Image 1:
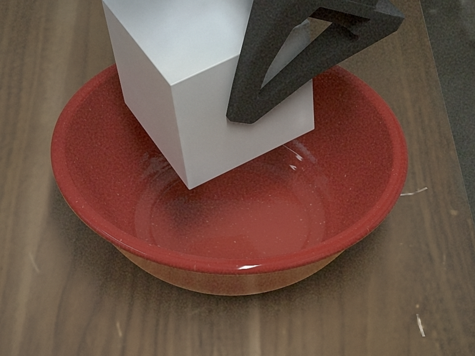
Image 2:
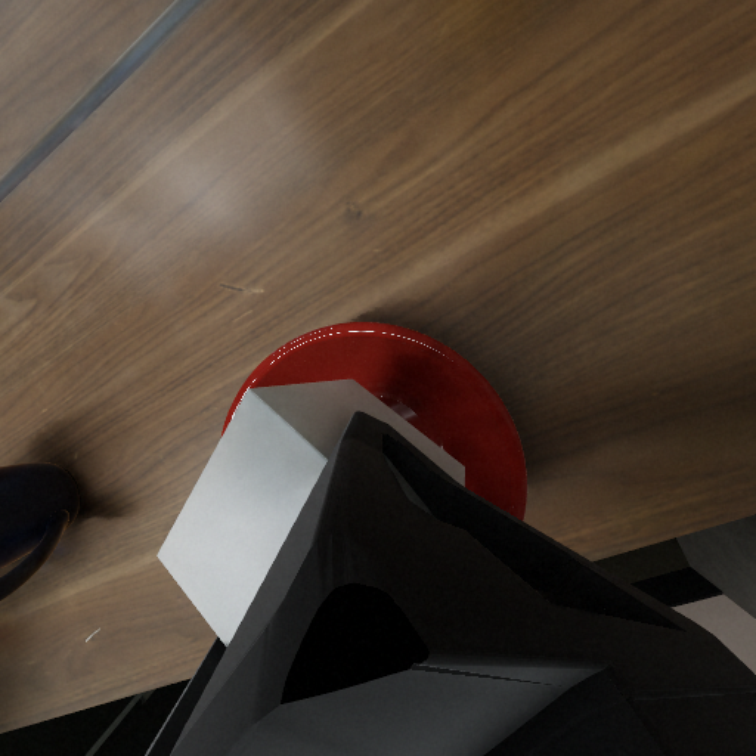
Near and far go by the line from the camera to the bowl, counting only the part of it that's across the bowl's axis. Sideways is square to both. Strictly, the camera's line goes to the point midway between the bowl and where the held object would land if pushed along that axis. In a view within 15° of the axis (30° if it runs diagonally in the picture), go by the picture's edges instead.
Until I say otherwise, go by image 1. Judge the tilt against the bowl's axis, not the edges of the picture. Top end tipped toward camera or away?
toward
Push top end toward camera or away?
away
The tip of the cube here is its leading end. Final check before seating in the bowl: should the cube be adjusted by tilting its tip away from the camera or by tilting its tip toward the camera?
It should be adjusted by tilting its tip 7° toward the camera.
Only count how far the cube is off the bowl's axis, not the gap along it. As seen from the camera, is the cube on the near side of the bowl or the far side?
far
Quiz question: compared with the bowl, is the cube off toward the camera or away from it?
Away from it
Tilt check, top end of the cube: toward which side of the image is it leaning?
Left
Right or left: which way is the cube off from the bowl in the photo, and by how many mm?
Left, 5.7 mm
